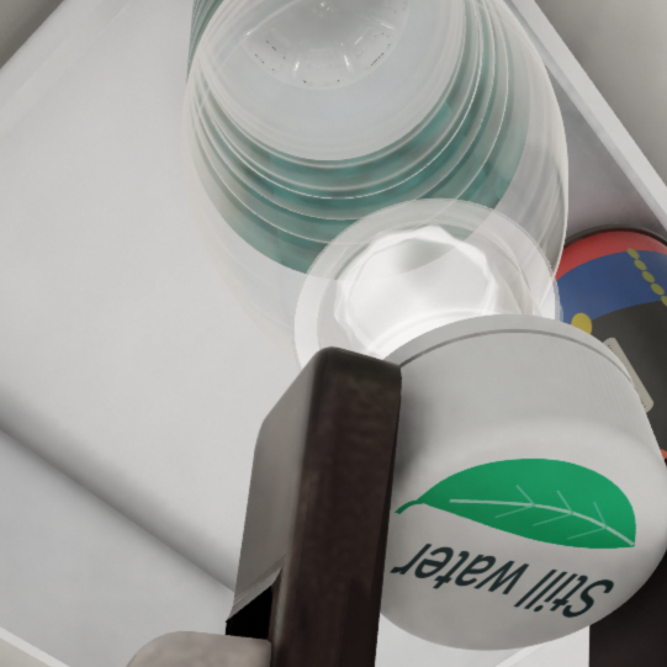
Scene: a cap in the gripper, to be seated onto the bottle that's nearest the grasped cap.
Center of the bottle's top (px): x=452, y=407
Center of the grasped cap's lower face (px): x=486, y=443
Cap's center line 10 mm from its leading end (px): x=504, y=507
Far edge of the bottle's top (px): x=482, y=495
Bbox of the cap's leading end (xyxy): [333, 312, 637, 551]
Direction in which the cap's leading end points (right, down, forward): [-0.10, -0.66, 0.74]
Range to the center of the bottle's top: 11.1 cm
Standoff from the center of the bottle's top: 2.6 mm
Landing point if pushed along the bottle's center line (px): x=481, y=430
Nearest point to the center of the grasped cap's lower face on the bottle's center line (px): x=456, y=421

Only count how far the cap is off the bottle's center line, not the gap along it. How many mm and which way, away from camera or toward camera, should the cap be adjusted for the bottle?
4.0 mm toward the camera.

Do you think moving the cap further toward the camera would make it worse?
No

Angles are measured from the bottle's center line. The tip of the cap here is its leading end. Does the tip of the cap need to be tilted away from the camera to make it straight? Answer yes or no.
yes

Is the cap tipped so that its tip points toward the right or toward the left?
Its tip points toward the right.

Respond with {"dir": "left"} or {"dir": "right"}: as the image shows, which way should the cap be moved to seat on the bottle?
{"dir": "left"}

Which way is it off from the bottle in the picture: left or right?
Right
